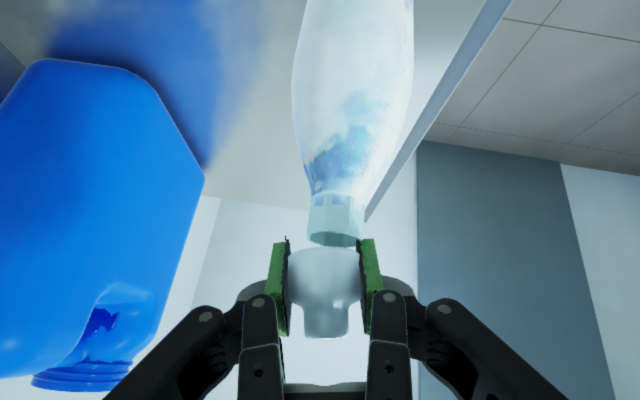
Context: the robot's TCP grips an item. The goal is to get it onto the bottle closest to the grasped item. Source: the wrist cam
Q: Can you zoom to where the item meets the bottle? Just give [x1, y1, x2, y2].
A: [260, 190, 420, 350]
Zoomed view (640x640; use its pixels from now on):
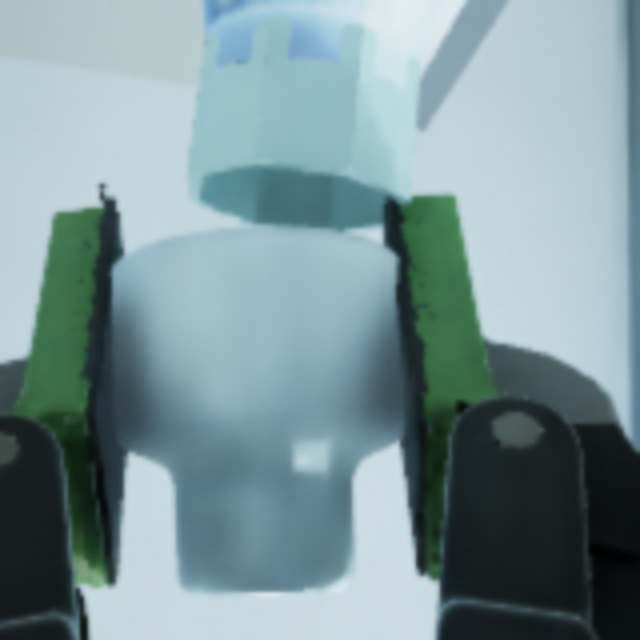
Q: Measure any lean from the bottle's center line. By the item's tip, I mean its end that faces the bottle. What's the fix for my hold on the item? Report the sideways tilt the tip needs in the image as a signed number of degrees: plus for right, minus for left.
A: 9°
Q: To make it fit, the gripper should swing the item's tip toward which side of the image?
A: Right
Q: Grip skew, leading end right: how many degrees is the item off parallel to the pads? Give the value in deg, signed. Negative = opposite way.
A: 0
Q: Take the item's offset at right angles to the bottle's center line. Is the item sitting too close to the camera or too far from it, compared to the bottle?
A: Too close
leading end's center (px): (255, 263)
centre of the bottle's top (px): (295, 201)
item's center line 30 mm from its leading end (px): (264, 533)
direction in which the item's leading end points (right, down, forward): [-0.03, -0.91, 0.42]
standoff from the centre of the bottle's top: 9.3 mm
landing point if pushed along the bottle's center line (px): (264, 189)
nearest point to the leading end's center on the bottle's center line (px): (287, 274)
